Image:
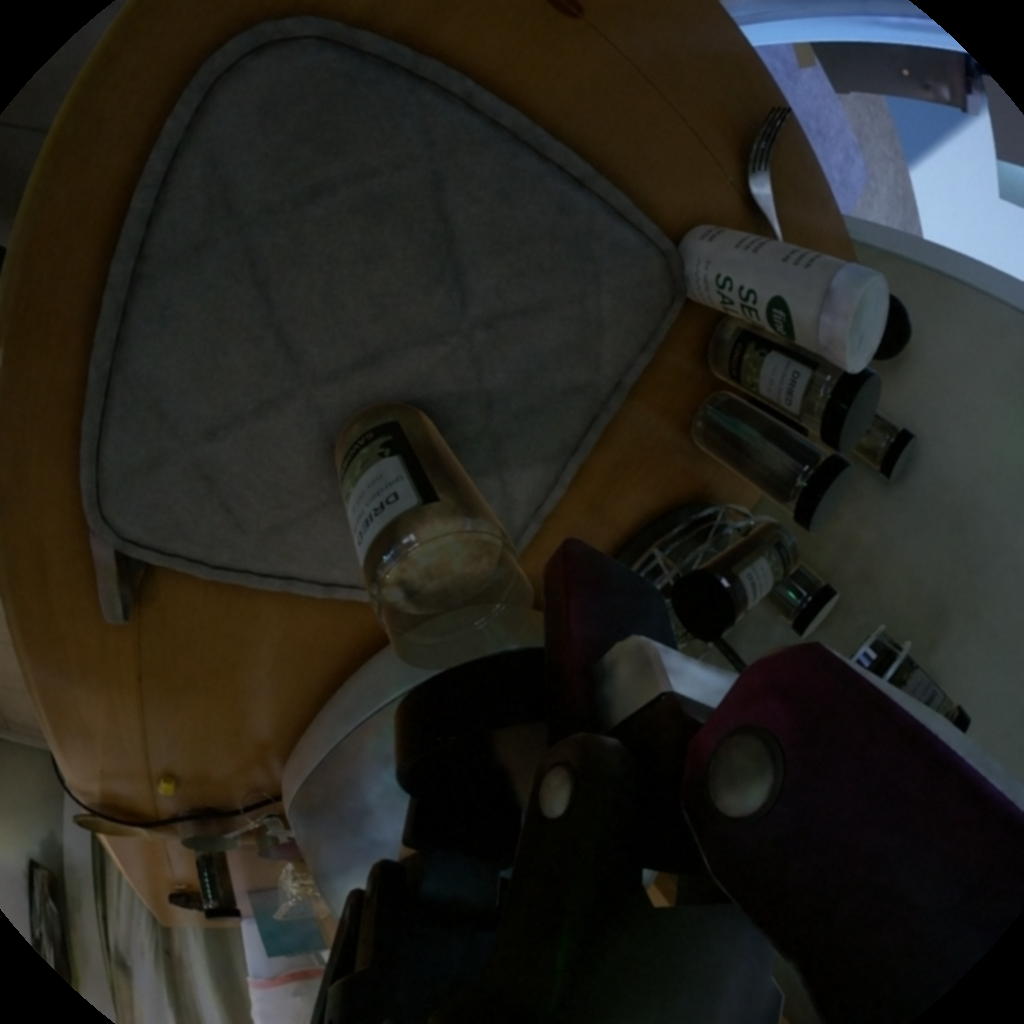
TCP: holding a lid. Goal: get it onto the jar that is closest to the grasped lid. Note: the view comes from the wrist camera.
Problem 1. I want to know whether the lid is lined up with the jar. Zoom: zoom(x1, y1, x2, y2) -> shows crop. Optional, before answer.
zoom(260, 380, 780, 900)
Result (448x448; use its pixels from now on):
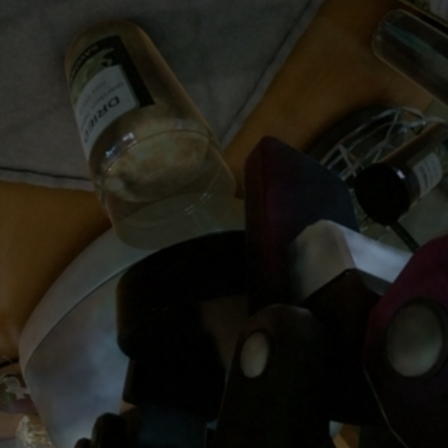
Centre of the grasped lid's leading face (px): (223, 291)
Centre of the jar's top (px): (177, 209)
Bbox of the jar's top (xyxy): [112, 159, 235, 250]
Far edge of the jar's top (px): (192, 240)
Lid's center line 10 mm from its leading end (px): (232, 336)
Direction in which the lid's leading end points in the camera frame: [-0.15, -0.60, 0.79]
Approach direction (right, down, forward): [-0.43, -0.56, 0.71]
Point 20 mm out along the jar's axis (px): (208, 269)
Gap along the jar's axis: 31.2 mm
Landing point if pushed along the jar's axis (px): (168, 186)
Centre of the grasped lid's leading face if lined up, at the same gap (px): (228, 307)
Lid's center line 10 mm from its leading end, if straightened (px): (246, 332)
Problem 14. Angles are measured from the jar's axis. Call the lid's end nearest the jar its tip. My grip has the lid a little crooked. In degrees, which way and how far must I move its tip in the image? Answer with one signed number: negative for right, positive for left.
16°
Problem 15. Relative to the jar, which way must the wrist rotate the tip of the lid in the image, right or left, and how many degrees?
Left, 16 degrees
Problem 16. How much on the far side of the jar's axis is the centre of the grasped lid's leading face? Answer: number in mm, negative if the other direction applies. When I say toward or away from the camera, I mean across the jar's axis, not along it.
-10.3
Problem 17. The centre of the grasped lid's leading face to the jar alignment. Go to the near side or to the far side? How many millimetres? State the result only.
10.3 mm to the far side
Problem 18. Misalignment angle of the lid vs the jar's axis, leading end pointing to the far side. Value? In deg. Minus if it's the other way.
5
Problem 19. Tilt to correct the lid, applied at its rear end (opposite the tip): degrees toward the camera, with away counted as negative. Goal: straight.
-5°
